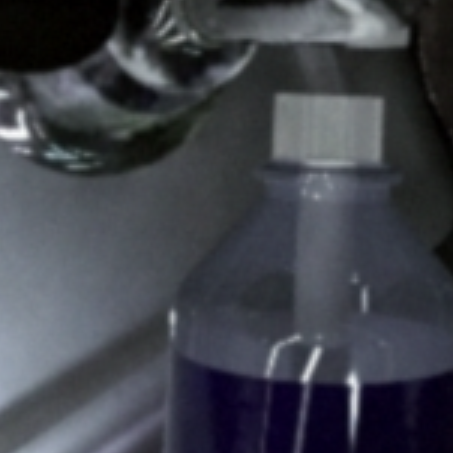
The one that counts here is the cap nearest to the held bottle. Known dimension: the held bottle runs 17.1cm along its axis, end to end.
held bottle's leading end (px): (330, 95)
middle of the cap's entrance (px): (332, 43)
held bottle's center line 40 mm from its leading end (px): (320, 350)
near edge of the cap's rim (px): (332, 41)

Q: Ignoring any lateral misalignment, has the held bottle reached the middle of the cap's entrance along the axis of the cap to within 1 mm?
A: no
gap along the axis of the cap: 8.4 mm
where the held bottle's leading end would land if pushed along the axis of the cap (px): (333, 44)
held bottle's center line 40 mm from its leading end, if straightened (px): (320, 348)

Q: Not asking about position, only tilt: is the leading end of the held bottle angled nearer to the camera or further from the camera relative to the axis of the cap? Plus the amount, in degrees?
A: further, 1 degree
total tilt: 1 degree
